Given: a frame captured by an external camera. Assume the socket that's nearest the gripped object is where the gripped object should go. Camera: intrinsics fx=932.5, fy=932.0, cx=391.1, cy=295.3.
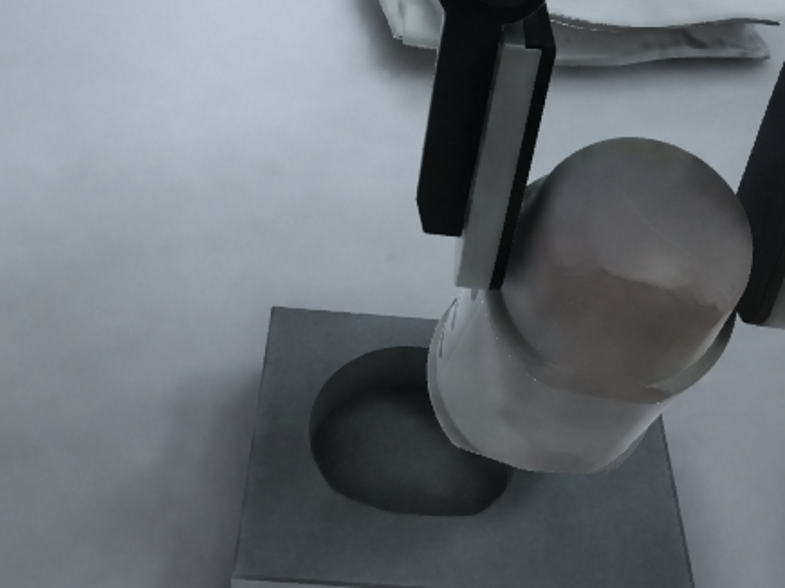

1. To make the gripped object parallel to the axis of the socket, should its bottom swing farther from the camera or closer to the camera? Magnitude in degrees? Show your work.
Bottom at [538, 377]
50 mm back along its center line: [614, 283]
If it were straight, that would be at [605, 188]
The difference has a component of 74.4 px closer to the camera
At about 4.44 px/mm, that's 74.4 / 4.44 = 16.8 mm
Its back end leans asin(16.8 / 50) = 20° that way, so its bottom points farther from the camera
Answer: 20° closer
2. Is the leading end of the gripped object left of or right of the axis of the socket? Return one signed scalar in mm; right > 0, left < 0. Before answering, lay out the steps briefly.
Bottom at [538, 377], socket at [415, 430]
Gap along the axis ≈ 22.6 mm
Pushed straight in, it lands at [516, 439]
Its miss has a component of 100.1 px right
Scale that way ≈ 4.69 px/mm
Offset = 100.1 / 4.69 = 21.3 mm
Answer: 21.3
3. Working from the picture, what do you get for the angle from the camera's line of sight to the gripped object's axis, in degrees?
21
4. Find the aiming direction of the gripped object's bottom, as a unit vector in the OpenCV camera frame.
[-0.08, 0.36, 0.93]
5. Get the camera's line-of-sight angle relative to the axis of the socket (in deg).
34
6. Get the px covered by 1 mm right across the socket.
4.7
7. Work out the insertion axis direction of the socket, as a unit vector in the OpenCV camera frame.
[-0.09, 0.66, 0.75]
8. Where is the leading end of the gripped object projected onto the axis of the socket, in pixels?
[428, 367]
